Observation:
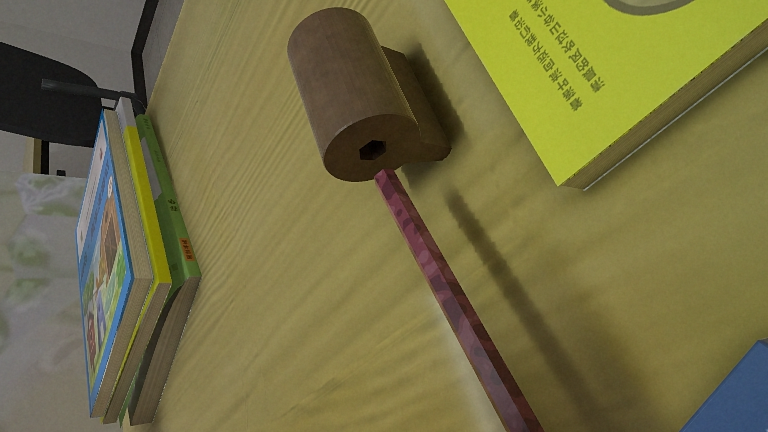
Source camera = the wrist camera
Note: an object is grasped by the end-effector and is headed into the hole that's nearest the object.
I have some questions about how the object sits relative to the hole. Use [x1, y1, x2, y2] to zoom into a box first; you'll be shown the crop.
[280, 90, 470, 280]
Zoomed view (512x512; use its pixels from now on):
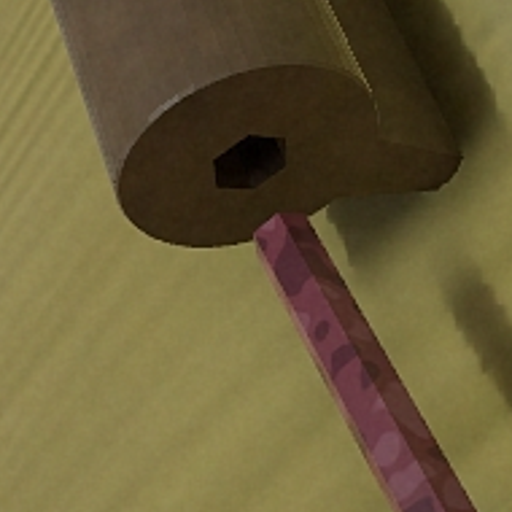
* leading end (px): x=281, y=234
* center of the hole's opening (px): x=250, y=163
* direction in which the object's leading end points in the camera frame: [-0.37, -0.71, 0.59]
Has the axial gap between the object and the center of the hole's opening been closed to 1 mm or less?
no
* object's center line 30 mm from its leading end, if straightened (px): x=375, y=468
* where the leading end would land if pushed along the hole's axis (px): x=256, y=174
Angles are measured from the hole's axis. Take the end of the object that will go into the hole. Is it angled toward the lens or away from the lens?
Away from the lens
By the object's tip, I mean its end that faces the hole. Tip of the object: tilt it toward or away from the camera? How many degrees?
Toward, 7°
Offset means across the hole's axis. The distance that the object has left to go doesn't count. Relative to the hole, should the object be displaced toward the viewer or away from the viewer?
Toward the viewer
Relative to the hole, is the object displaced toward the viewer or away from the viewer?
Away from the viewer
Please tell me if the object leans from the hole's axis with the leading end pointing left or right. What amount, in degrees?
left, 5 deg
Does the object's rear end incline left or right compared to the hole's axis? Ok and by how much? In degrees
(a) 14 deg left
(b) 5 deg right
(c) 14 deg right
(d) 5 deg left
b
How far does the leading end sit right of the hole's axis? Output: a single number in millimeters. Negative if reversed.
0.2
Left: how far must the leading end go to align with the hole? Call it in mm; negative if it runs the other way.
0.2
